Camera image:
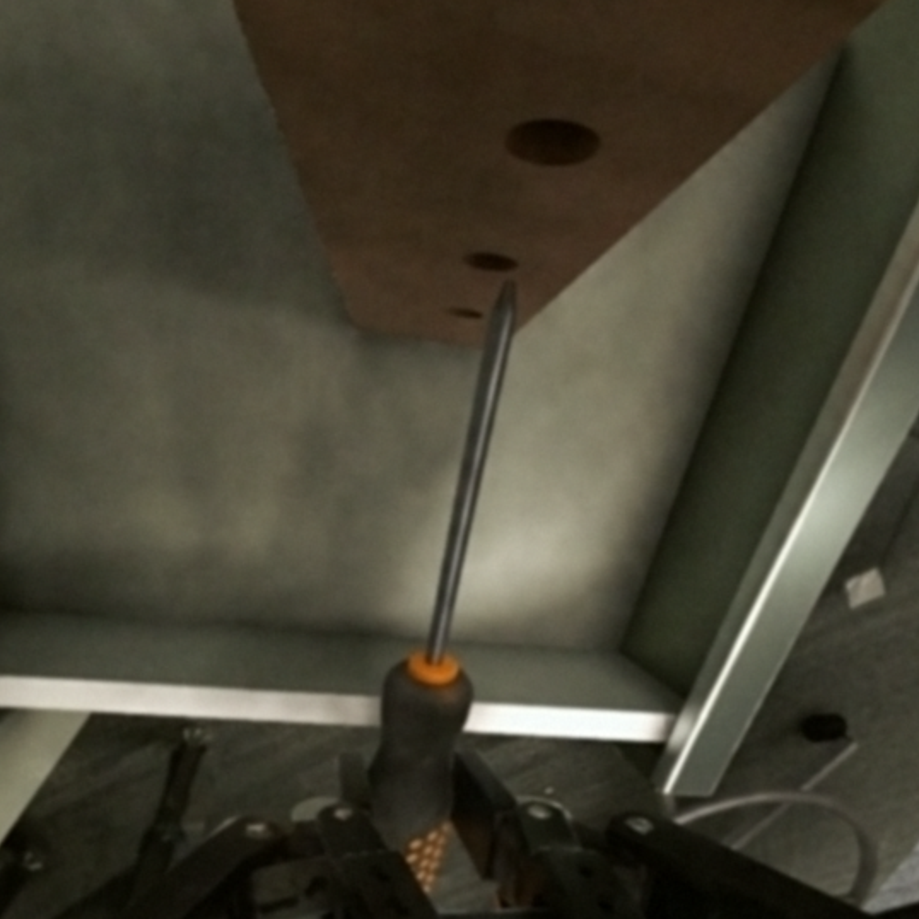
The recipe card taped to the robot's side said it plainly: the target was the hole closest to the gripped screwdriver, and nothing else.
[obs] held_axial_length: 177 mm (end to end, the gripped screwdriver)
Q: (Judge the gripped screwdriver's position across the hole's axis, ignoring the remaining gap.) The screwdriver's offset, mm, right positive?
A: 3.9 mm
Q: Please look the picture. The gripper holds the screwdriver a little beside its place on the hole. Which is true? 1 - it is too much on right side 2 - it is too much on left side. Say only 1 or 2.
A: 1
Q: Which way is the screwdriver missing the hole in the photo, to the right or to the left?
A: It's missing it to the right.
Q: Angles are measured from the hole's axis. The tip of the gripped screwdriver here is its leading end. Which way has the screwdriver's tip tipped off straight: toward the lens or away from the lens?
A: Toward the lens, by 11°.
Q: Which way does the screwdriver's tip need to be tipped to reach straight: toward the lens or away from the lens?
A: Away from the lens, by 11°.
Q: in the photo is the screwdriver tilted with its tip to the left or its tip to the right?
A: left
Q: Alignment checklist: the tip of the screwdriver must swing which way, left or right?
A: right
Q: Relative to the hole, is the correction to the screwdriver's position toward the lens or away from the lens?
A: Away from the lens
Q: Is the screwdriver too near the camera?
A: Yes
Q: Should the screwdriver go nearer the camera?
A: No
